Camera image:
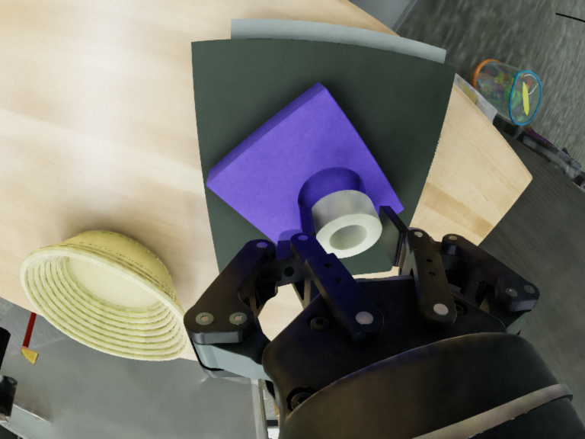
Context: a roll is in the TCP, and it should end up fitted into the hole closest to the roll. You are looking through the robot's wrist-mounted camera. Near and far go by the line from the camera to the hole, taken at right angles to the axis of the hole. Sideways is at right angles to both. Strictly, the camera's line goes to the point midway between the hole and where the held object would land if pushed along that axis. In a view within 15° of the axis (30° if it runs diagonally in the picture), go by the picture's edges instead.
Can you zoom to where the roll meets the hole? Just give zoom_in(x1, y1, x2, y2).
zoom_in(260, 110, 420, 270)
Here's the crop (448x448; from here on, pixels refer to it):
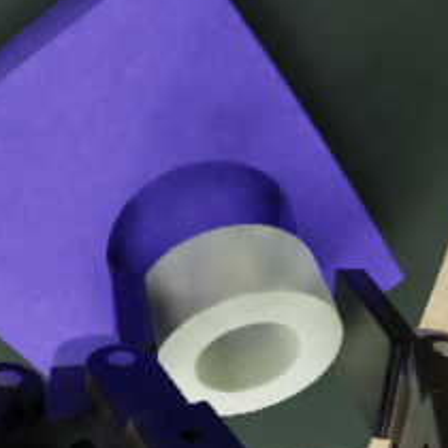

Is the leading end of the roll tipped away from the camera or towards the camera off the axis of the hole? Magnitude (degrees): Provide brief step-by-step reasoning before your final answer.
If it were straight, the roll would be seen about 41° from end-on
It's seen about 51° from end-on
Its back end leans 51 - 41 = 10° away from the camera, so its leading end points towards the camera
Answer: towards, 10°

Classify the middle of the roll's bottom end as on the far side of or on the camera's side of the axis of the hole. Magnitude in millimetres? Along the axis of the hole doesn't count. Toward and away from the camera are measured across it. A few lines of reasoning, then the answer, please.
Leading end at (226, 292), hole at (204, 247)
Gap along the axis ≈ 8.1 mm
Pushed straight in, it lands at (217, 271)
Its miss has a component of 27.3 px away from the camera
Scale that way ≈ 3.31 px/mm
Offset = 27.3 / 3.31 = 8.2 mm
Answer: far side, 8.2 mm
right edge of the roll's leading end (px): (314, 258)
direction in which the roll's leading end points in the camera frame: [-0.14, -0.74, 0.65]
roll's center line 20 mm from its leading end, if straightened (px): (251, 349)
